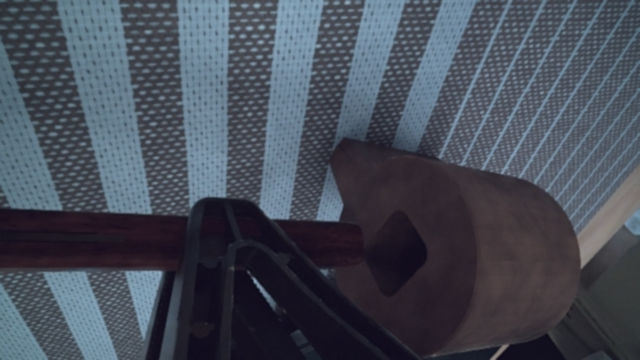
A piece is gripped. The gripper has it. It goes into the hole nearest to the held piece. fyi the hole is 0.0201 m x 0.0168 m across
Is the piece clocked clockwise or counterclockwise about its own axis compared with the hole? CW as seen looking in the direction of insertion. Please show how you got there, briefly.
Across its leading end, its midline runs from (347, 226) to (350, 266)
Matched to the hole, that would run from (341, 231) to (357, 262)
So it's rolled about 32° clockwise
=> Clockwise
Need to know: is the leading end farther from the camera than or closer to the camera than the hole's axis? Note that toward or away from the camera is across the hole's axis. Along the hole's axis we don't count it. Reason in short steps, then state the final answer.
Leading end at (349, 246), hole at (393, 253)
Gap along the axis ≈ 9.3 mm
Pushed straight in, it lands at (375, 247)
Its miss has a component of 18.1 px farther from the camera
Scale that way ≈ 2.6 px/mm
Offset = 18.1 / 2.6 = 7.0 mm
=> Farther
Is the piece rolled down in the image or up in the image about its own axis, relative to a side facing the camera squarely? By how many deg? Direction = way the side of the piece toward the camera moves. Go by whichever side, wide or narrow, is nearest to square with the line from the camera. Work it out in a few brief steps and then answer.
Across its leading end, its midline runs from (347, 226) to (350, 266)
Square to the camera, that would run from (349, 226) to (348, 266)
So it's rolled about 7° up in the image
=> 7° up
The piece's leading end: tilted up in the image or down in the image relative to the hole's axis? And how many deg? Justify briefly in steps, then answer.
Leading end at (349, 246)
50 mm back along its center line: (155, 242)
If it were straight, that would be at (155, 238)
The difference has a component of 3.9 px down in the image
At about 5.07 px/mm, that's 3.9 / 5.07 = 0.8 mm
Its tail end leans asin(0.8 / 50) = 1° that way, so its leading end points up in the image
=> 1° up
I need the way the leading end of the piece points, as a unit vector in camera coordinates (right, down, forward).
[0.81, 0.10, 0.58]
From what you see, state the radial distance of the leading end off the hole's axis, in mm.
7.1
